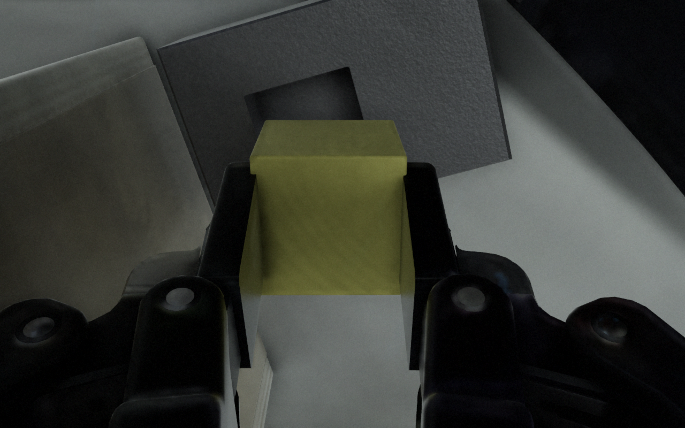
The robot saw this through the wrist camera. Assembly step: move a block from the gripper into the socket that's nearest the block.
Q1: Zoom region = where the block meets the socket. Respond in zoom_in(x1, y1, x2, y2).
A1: zoom_in(160, 0, 460, 300)
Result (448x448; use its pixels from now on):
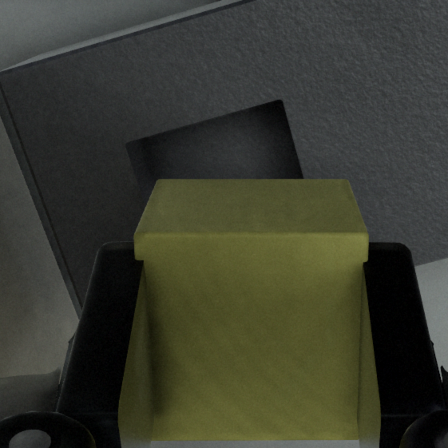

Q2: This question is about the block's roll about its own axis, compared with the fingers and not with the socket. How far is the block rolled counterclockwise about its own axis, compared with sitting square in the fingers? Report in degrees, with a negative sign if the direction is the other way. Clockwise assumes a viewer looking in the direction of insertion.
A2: -0.1

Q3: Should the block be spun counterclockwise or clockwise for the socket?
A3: Counterclockwise

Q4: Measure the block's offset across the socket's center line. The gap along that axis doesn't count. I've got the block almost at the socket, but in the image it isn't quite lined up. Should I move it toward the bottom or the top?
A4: top

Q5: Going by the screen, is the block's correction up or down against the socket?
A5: The correction is up on the screen.

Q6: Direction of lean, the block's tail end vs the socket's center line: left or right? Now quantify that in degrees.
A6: 0.7° right

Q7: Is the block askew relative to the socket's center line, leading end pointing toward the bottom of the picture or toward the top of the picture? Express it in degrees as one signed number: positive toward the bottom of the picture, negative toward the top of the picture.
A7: -1.4

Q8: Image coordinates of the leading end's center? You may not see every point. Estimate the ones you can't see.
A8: x=253, y=269

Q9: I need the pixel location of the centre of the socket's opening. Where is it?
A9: x=226, y=198

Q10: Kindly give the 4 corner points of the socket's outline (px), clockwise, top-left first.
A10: x=124, y=143, x=281, y=98, x=323, y=252, x=173, y=292

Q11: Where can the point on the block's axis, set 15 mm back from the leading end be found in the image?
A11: x=252, y=302

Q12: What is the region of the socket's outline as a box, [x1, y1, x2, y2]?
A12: [124, 98, 323, 292]

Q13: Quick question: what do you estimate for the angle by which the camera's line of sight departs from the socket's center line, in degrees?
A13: 13.6

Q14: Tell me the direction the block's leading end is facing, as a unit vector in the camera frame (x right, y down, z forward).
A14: [-0.01, -0.37, 0.93]

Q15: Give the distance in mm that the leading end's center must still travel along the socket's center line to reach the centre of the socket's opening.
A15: Unclear when looking along the axis: roughly 28 to 48 mm. A side view would help.

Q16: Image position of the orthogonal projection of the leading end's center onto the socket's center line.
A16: x=214, y=254

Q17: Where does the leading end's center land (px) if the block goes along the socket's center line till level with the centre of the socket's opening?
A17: x=257, y=211
